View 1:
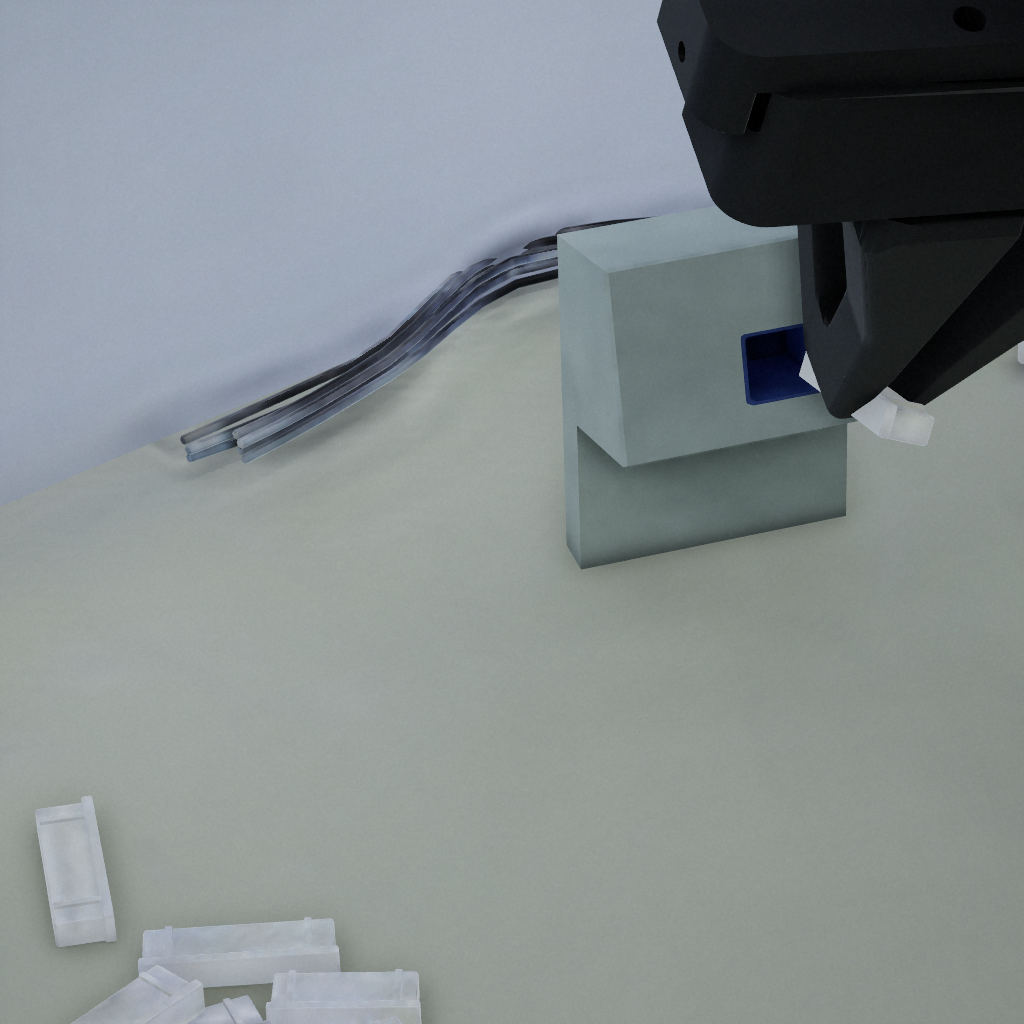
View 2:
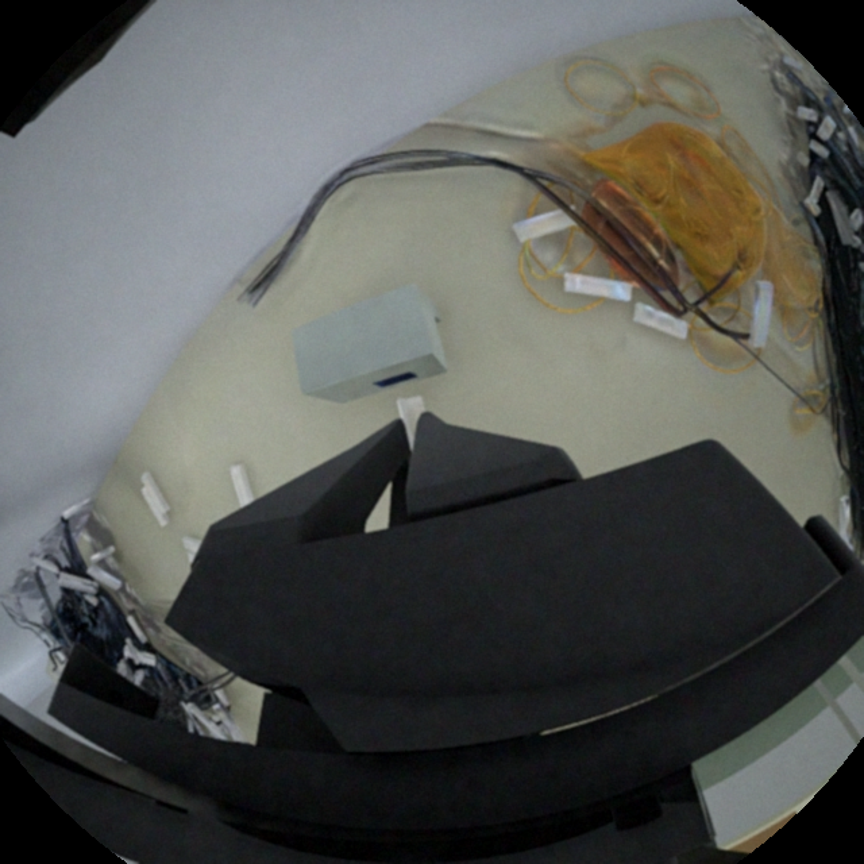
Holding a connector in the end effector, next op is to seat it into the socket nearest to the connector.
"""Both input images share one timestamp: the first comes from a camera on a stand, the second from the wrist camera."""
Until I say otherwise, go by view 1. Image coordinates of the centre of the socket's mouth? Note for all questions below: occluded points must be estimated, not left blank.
(789, 362)
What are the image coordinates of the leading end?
(826, 365)
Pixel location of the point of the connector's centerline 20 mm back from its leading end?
(878, 404)
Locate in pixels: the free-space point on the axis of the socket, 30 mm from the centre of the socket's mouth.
(865, 418)
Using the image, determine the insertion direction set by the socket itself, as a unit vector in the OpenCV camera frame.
[-0.28, -0.29, 0.91]
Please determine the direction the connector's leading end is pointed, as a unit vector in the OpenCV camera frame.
[-0.28, -0.30, 0.91]
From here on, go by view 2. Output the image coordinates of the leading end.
(408, 397)
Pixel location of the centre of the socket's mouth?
(395, 379)
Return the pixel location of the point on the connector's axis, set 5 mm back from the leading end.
(412, 412)
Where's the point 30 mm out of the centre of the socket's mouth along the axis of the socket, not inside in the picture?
(417, 467)
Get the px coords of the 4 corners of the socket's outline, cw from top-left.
(373, 382), (409, 371), (417, 377), (383, 387)
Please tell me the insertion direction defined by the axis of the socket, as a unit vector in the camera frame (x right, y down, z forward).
[-0.24, -0.97, 0.08]
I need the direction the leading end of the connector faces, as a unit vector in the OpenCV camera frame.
[-0.24, -0.97, 0.07]
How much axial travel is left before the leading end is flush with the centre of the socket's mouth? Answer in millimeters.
7 mm
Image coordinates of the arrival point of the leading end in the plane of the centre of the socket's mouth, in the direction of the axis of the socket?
(403, 376)
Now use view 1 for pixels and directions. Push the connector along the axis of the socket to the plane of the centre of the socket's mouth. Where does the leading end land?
(808, 352)
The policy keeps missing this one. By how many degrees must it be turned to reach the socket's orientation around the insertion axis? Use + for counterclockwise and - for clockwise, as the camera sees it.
22°
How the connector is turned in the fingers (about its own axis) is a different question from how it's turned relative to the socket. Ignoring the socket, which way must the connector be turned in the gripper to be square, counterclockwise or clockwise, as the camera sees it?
It must be turned counterclockwise in the gripper.
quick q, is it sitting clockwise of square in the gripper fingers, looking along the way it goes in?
yes
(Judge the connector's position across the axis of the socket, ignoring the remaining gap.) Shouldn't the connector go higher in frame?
No
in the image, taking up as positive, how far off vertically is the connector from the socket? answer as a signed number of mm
+1 mm
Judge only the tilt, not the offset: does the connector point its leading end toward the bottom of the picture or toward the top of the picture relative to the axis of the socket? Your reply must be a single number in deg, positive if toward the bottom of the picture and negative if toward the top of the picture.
0
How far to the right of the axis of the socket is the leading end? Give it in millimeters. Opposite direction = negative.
3
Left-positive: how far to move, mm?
3 mm
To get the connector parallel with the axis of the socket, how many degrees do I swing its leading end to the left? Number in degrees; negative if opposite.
0
